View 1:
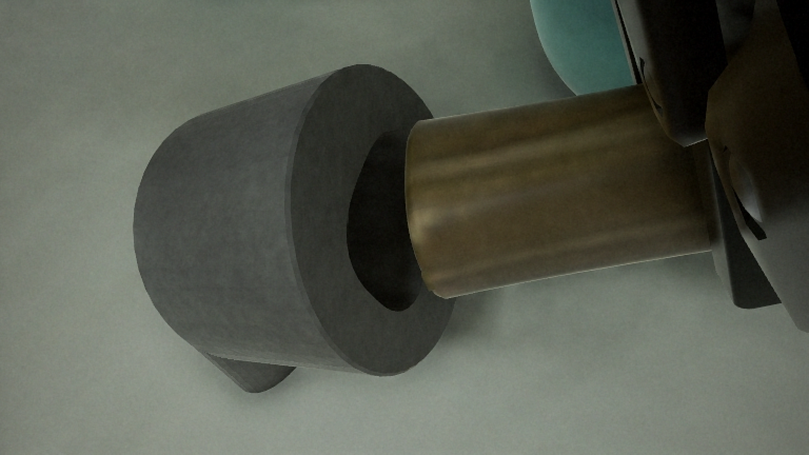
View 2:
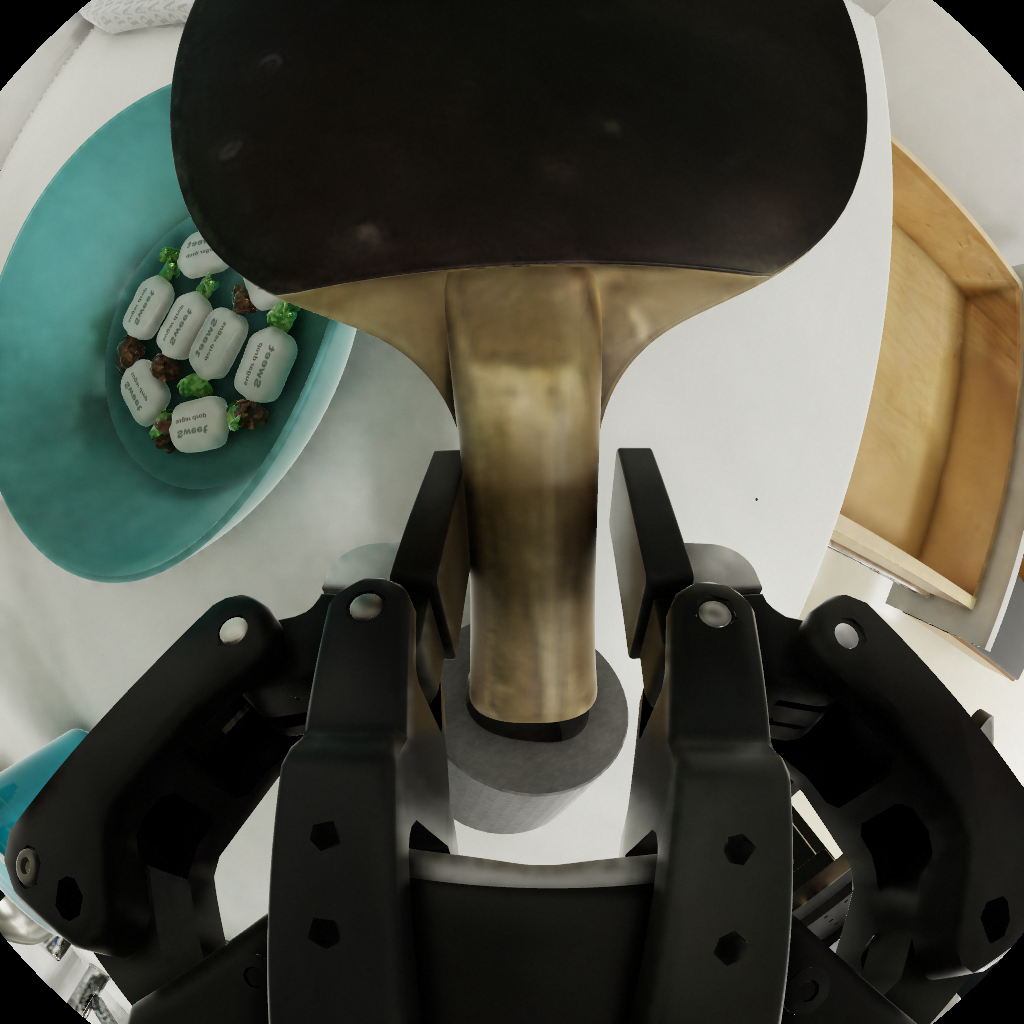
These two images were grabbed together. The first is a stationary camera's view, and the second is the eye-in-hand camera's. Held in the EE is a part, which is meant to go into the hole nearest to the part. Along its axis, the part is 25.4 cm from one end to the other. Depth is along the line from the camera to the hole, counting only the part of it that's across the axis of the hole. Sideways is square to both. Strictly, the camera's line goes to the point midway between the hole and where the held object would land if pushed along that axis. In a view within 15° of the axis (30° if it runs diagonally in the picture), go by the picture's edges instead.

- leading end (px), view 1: [422, 209]
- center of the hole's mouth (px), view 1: [399, 218]
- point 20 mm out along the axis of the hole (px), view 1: [494, 209]
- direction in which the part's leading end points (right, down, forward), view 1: [-0.95, 0.17, 0.25]
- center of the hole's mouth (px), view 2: [529, 695]
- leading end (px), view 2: [533, 689]
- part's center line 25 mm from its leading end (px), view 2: [532, 616]
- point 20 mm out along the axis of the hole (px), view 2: [548, 654]
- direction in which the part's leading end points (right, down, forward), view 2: [0.04, 0.91, 0.41]
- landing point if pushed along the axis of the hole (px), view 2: [528, 700]
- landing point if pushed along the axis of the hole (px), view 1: [396, 212]

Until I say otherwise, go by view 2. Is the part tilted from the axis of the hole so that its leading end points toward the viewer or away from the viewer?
toward

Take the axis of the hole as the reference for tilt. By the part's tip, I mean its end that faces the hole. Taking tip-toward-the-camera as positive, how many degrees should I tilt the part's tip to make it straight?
-5 degrees

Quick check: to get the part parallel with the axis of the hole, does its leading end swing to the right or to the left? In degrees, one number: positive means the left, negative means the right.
17

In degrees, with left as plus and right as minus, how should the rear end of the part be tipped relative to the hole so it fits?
-17°

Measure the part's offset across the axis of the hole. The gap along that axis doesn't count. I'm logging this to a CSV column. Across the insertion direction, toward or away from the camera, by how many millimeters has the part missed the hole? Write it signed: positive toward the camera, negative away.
2

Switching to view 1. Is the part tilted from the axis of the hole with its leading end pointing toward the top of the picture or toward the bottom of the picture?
down

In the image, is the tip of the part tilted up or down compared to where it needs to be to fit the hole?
down

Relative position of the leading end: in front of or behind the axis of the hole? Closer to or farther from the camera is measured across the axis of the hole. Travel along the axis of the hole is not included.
in front
